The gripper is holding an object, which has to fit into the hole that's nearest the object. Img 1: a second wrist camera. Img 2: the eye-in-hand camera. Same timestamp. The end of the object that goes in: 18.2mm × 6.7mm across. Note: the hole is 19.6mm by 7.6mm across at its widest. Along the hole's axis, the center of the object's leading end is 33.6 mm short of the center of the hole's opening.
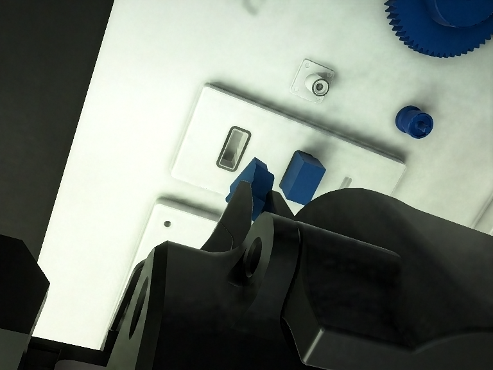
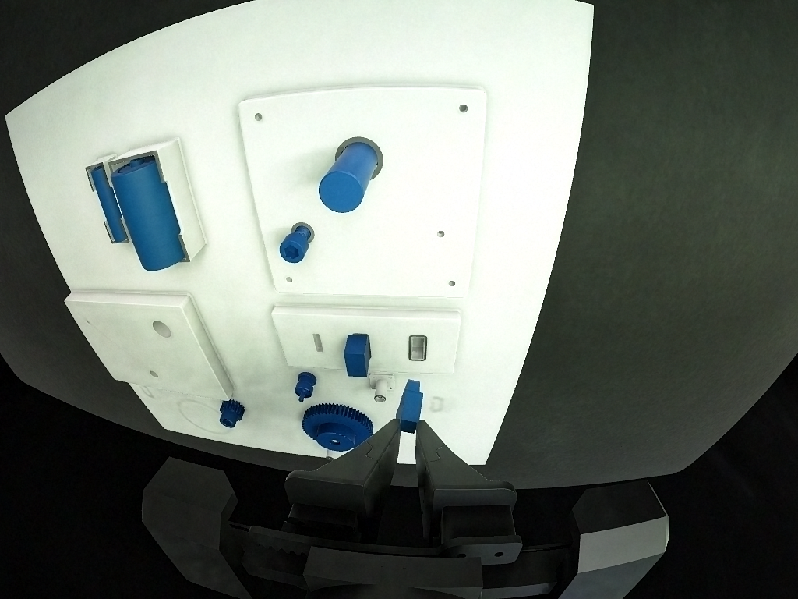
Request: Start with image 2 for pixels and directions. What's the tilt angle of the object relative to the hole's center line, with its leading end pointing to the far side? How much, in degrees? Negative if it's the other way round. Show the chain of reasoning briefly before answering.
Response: Leading end at (409, 391)
20 mm back along its center line: (408, 418)
If it were straight, that would be at (408, 421)
The difference has a component of 2.7 px to the near side
At about 1.0 px/mm, that's 2.7 / 1.0 = 2.7 mm
Its tail end leans asin(2.7 / 20) = 8° that way, so its leading end points to the far side
So: 8
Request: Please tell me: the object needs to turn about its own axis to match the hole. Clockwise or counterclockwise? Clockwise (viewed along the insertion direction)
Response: Counterclockwise
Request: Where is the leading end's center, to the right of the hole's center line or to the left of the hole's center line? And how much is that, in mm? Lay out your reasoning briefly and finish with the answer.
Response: Leading end at (409, 391), hole at (417, 348)
Gap along the axis ≈ 33.6 mm
Pushed straight in, it lands at (412, 348)
Its miss has a component of 5.7 px left
Scale that way ≈ 1.6 px/mm
Offset = 5.7 / 1.6 = 3.6 mm
So: 3.6 mm left
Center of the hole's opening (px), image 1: (233, 149)
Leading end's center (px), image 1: (247, 175)
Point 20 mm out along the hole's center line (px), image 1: (237, 162)
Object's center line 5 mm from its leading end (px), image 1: (248, 181)
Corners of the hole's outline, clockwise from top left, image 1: (234, 129), (248, 134), (233, 168), (219, 164)
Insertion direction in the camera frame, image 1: [-0.11, -0.39, 0.92]
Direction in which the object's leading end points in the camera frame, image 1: [-0.06, -0.50, 0.87]
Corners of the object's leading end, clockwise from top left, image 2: (408, 379), (420, 381), (411, 402), (400, 400)
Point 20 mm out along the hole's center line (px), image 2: (416, 373)
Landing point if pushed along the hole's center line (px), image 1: (240, 151)
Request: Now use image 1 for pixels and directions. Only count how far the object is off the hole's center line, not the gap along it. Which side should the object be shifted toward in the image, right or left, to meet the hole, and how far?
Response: Left, 2.9 mm
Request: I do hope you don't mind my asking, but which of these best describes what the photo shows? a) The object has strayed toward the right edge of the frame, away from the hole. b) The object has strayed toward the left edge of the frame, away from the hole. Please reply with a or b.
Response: a
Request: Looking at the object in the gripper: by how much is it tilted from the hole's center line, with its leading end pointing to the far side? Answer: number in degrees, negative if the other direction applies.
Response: -6
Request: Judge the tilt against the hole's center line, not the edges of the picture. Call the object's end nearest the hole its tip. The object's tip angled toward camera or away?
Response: toward
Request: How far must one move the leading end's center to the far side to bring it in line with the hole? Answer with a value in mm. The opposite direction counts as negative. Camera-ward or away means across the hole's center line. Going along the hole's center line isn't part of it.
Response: -2.0
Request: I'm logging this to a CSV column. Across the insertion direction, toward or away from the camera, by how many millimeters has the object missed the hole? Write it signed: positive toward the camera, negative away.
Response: -2.0
